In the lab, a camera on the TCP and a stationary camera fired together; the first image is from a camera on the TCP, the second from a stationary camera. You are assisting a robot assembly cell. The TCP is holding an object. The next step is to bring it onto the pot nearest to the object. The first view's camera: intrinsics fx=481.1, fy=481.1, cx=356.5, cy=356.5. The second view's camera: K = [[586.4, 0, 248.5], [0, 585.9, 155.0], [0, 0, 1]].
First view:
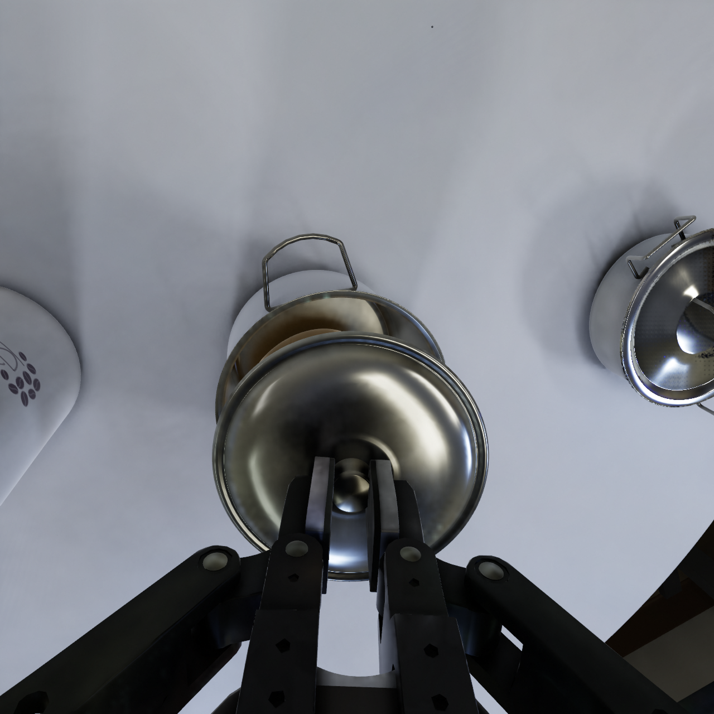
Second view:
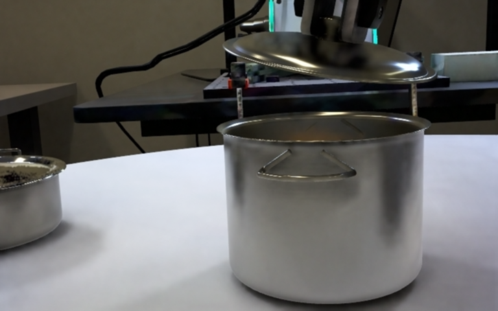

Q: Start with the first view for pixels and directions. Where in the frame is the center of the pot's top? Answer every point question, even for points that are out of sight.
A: (338, 407)

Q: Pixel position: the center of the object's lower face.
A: (351, 465)

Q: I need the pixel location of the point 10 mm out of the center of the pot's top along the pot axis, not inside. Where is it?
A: (343, 418)

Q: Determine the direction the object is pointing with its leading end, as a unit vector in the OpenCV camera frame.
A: [-0.02, -0.27, 0.96]

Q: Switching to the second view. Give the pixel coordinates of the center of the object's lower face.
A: (328, 58)

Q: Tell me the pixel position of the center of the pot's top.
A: (321, 123)

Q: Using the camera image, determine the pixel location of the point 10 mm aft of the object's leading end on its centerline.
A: (331, 36)

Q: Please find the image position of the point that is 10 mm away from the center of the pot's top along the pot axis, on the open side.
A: (321, 101)

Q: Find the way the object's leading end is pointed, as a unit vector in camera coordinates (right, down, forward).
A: [-0.11, 0.94, 0.33]

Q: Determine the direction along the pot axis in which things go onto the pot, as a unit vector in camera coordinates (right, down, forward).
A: [0.04, 0.98, 0.19]

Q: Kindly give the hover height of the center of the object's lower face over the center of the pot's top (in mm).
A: 28.8

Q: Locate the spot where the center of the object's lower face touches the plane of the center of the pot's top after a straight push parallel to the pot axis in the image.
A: (329, 120)

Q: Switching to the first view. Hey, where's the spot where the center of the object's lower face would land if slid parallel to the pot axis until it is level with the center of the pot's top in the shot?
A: (336, 427)

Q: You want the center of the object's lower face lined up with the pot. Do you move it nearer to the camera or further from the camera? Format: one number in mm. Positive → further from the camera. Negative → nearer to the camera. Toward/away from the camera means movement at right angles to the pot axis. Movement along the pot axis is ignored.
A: -8.2

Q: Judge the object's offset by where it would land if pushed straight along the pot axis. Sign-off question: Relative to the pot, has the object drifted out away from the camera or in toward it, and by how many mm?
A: Out away from the camera, 8.2 mm

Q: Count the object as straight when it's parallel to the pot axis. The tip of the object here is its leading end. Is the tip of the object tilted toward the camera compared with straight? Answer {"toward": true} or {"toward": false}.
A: {"toward": false}

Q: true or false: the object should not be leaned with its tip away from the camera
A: true

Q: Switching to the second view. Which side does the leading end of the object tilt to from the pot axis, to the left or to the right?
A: Left

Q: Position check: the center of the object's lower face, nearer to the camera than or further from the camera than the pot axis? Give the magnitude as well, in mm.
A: 8.3 mm further

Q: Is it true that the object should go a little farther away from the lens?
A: No
